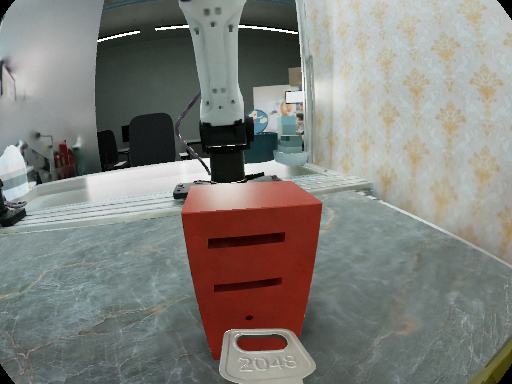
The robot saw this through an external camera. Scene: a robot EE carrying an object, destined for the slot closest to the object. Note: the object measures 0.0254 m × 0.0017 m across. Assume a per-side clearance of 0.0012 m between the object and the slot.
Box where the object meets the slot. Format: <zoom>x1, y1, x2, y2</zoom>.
<zoom>150, 204, 330, 384</zoom>
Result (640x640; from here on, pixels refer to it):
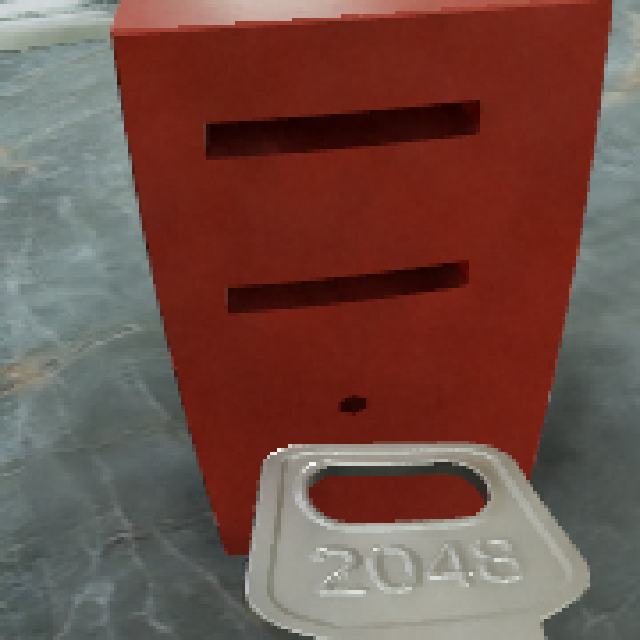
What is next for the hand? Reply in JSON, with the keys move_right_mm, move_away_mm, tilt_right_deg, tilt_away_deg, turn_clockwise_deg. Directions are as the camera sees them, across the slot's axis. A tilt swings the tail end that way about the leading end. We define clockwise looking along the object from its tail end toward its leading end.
{"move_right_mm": 0.4, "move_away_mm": 3.3, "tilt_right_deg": 1, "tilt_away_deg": 5, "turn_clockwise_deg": -12}
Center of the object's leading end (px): (386, 449)
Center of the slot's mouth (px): (349, 289)
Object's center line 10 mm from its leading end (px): (410, 540)
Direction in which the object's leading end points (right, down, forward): [-0.17, -0.21, 0.96]
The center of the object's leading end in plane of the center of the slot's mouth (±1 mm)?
No
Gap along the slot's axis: 25.1 mm
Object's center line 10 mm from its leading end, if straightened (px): (413, 545)
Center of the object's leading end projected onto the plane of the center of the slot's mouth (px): (340, 269)
